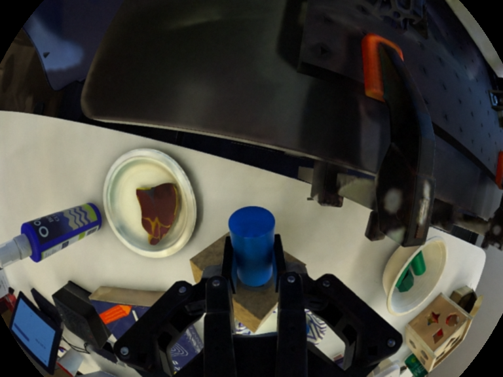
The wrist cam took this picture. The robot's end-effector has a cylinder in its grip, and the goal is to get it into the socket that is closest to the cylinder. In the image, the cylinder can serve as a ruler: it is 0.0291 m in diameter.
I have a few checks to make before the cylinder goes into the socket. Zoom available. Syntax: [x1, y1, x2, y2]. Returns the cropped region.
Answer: [200, 230, 320, 350]
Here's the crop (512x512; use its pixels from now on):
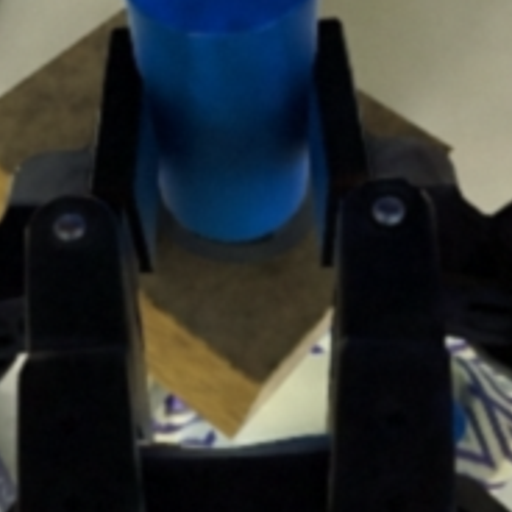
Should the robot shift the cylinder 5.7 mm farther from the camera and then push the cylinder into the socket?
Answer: Not yet. Tilt the cylinder's rear end 9 degrees right, pivoting on its leading end. Then make that move, and slide it straight in.
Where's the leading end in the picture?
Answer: (233, 178)
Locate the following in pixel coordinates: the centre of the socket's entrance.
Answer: (233, 181)
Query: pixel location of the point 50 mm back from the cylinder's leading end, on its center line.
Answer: (221, 7)
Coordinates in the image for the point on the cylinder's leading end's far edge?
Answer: (247, 121)
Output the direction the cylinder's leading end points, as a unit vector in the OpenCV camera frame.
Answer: [0.05, 0.83, 0.56]
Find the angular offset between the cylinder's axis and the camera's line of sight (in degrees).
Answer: 32 degrees
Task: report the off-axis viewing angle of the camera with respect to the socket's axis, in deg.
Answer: 31 degrees
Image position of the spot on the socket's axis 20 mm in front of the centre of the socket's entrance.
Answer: (246, 129)
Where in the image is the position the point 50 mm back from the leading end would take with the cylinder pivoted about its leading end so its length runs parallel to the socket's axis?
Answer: (273, 11)
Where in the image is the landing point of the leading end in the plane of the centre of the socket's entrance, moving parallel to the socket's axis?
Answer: (227, 203)
